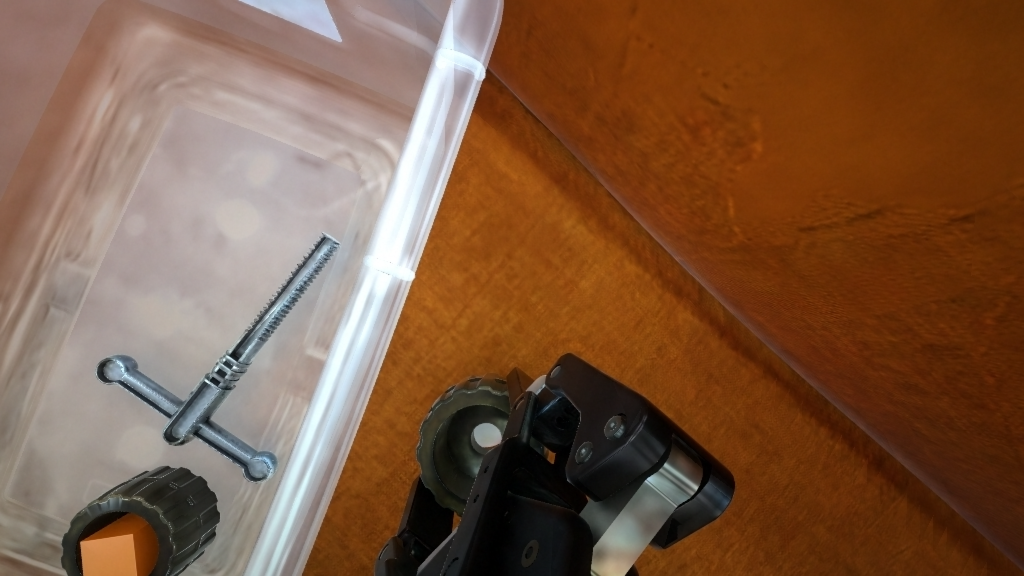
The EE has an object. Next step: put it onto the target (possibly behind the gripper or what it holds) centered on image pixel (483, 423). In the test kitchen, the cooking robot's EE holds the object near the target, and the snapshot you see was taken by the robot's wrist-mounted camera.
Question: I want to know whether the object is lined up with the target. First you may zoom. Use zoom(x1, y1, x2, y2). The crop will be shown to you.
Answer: zoom(410, 330, 610, 530)
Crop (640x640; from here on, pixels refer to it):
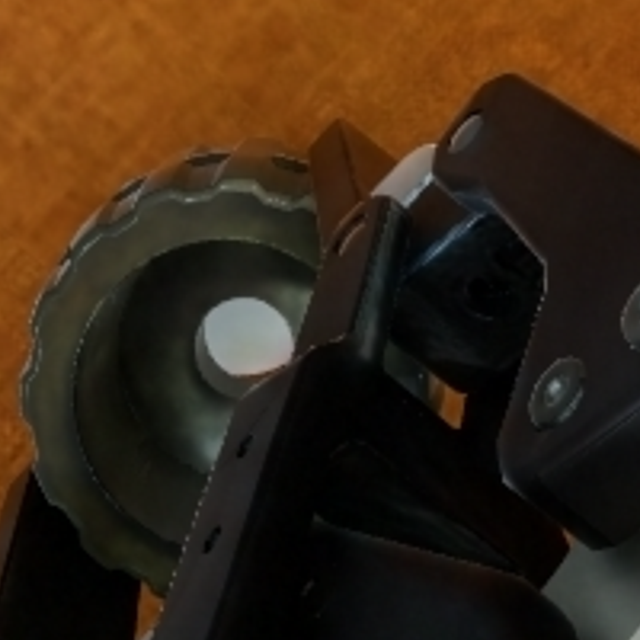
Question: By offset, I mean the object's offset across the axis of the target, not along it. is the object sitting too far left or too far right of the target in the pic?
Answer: too far right
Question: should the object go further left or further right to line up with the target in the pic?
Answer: further left
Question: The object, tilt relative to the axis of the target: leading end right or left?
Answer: right
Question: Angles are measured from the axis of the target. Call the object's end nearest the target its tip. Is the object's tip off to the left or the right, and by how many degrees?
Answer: The right, 5°
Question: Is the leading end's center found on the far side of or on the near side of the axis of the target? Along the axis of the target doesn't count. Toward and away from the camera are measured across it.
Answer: far side
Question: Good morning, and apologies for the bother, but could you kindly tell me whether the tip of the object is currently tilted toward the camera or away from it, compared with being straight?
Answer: Away
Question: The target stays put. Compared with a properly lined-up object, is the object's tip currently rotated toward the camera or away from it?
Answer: The tip is rotated 4° away from the camera.
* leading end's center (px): [252, 329]
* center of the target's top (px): [234, 300]
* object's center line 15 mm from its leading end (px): [239, 360]
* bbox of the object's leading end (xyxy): [64, 135, 442, 525]
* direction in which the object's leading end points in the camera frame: [0.06, 0.07, 1.00]
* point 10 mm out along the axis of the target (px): [230, 323]
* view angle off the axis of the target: 20°
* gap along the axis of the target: 5.5 mm
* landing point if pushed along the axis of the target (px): [253, 316]
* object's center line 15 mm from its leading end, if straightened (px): [247, 368]
